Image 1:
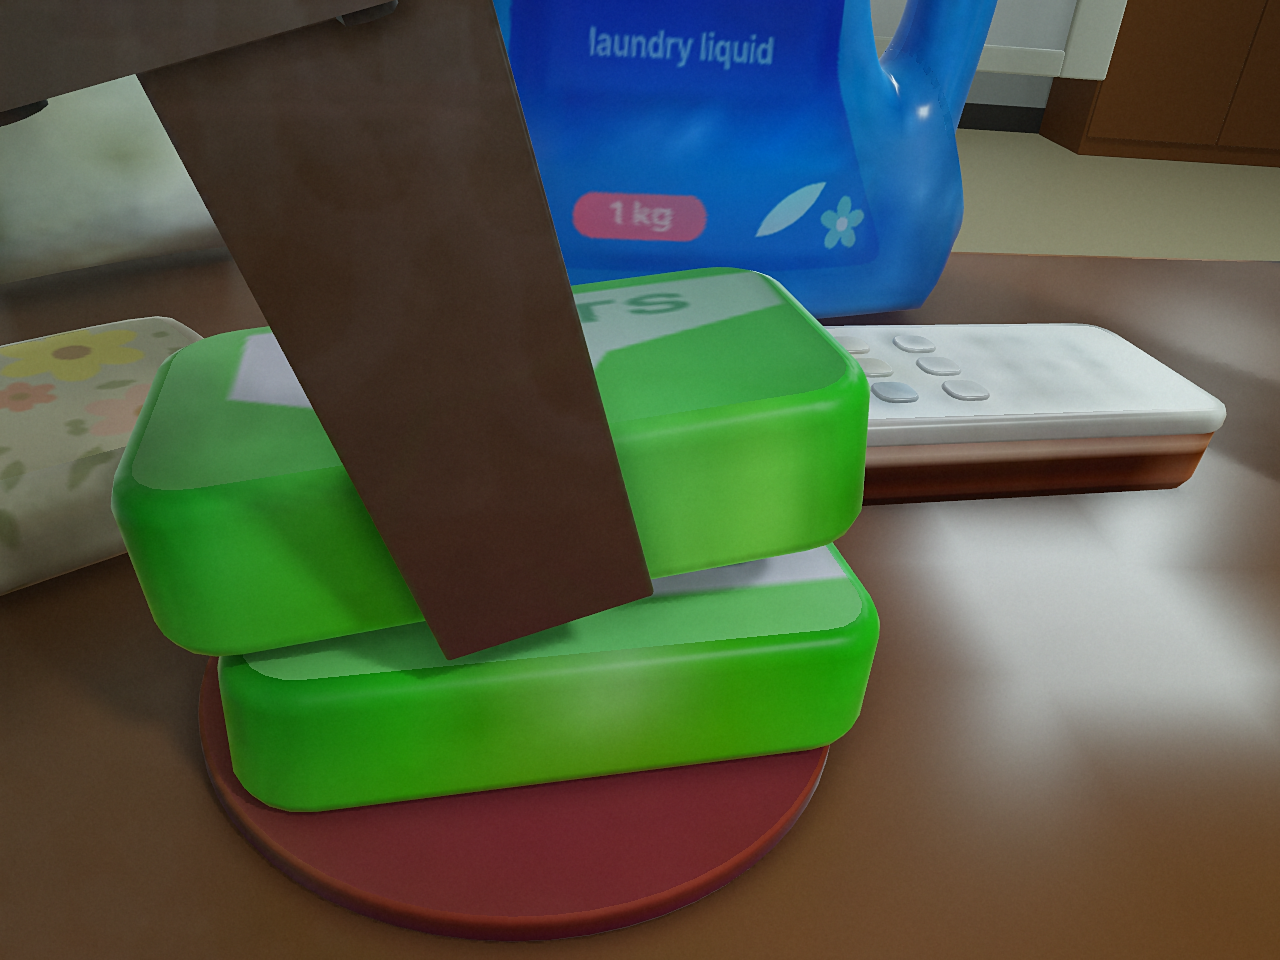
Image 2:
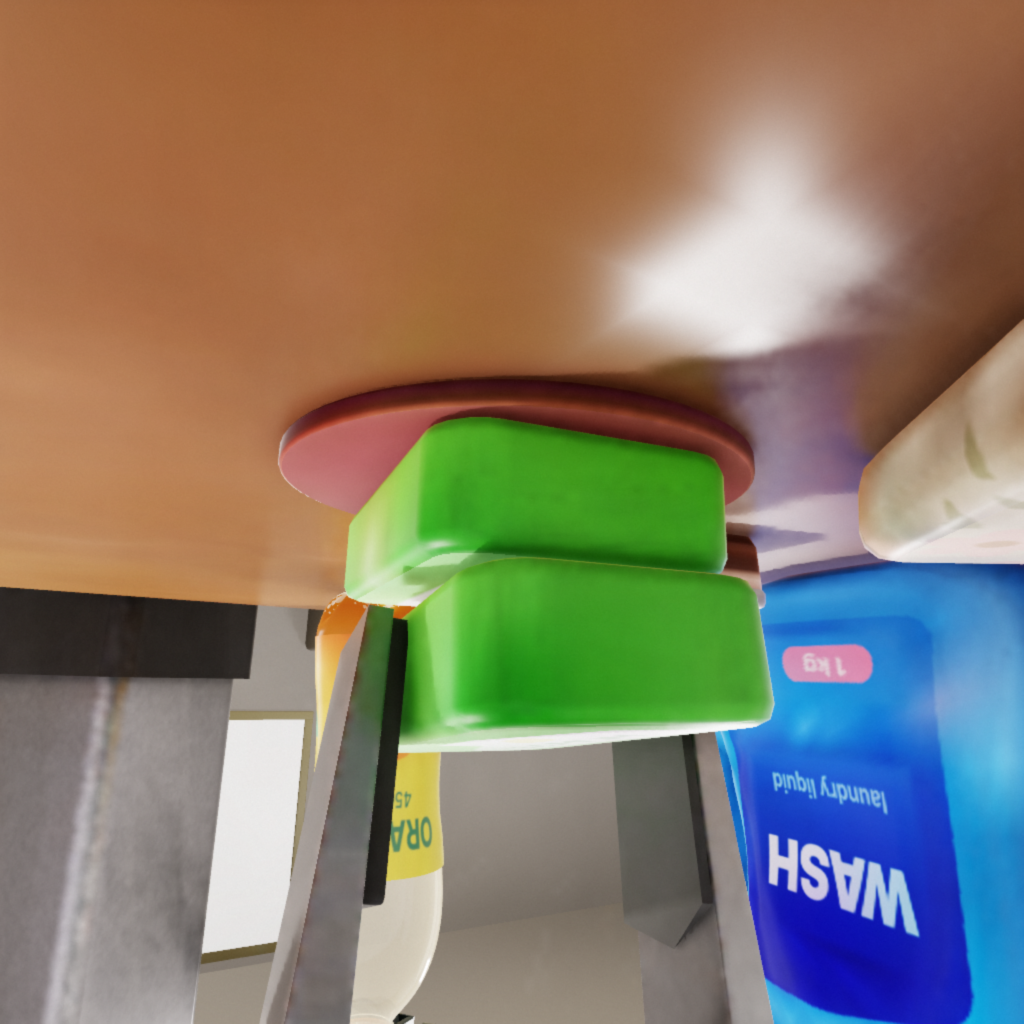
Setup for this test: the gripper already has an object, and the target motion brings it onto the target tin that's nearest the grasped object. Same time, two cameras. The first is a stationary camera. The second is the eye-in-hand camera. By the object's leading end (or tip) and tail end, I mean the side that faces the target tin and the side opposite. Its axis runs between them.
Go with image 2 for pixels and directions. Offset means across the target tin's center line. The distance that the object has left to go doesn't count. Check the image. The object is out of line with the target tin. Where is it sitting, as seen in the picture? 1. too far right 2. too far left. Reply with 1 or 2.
1
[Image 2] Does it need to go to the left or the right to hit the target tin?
left
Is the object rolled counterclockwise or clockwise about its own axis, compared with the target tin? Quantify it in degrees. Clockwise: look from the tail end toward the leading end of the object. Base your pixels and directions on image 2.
clockwise, 1°
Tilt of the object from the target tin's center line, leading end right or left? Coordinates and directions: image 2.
left
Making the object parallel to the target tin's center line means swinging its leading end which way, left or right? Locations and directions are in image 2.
right
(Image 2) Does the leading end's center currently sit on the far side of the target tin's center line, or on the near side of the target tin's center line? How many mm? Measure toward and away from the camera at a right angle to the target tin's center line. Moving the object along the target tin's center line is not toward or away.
near side, 4.2 mm
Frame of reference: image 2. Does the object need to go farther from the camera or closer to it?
Farther from the camera, by 4.2 mm.
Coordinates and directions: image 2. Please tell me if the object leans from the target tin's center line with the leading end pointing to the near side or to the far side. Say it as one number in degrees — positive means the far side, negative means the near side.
7
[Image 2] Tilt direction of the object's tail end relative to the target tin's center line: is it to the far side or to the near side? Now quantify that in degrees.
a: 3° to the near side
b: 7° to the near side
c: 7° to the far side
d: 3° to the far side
b
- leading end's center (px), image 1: (514, 502)
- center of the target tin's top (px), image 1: (551, 545)
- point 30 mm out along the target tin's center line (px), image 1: (560, 348)
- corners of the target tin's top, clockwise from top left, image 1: (248, 469), (770, 445), (905, 634), (210, 702)
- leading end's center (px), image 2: (519, 623)
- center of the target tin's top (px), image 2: (502, 591)
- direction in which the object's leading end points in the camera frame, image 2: [-0.03, -0.94, 0.35]
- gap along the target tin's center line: 6.5 mm
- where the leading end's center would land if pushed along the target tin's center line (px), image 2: (519, 589)
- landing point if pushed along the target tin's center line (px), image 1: (513, 541)
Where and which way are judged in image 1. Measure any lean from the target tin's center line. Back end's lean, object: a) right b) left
b
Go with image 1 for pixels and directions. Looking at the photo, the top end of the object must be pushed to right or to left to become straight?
right
